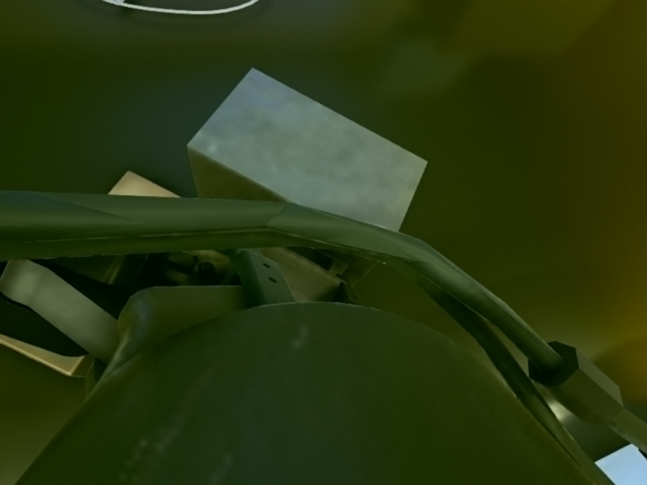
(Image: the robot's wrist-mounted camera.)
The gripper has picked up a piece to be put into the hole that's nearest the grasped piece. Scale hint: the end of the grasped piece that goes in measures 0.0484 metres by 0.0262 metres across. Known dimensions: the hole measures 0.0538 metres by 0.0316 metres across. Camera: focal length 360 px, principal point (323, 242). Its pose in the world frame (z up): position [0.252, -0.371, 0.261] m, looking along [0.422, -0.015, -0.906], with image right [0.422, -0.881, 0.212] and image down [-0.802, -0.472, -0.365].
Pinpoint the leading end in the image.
(299, 262)

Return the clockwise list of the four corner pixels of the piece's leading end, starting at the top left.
(262, 230), (349, 282), (330, 289), (252, 243)

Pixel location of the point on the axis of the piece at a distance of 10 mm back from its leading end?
(289, 280)

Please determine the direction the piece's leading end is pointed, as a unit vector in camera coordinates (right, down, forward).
[0.42, -0.83, 0.38]

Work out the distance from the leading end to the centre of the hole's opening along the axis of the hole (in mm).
10.3

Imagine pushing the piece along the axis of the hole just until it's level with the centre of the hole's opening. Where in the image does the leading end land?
(308, 245)

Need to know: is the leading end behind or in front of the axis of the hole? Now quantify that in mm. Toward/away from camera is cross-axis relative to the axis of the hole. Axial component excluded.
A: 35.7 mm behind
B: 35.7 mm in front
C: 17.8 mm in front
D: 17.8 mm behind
C

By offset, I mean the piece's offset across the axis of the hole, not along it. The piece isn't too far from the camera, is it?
No, it isn't.

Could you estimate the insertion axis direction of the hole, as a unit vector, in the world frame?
[1.00, 0.00, 0.00]

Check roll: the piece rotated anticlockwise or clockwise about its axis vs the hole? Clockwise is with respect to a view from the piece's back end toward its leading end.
clockwise

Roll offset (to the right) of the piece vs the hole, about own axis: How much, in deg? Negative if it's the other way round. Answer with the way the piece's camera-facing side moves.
11

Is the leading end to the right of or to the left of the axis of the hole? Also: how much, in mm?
9.7 mm right

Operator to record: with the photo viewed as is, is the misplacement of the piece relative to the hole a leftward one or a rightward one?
Rightward

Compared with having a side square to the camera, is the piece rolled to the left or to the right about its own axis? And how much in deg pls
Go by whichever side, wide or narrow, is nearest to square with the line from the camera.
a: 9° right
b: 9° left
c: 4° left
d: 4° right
a

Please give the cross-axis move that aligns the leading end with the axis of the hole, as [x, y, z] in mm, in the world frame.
[0.0, 10.6, -17.3]

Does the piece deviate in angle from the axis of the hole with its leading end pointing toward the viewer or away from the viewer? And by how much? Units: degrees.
3° toward

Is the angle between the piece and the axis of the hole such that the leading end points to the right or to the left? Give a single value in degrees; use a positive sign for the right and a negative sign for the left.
-1

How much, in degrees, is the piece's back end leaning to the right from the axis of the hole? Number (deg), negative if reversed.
1

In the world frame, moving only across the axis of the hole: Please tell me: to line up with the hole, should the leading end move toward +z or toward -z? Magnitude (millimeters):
17.3 mm -z
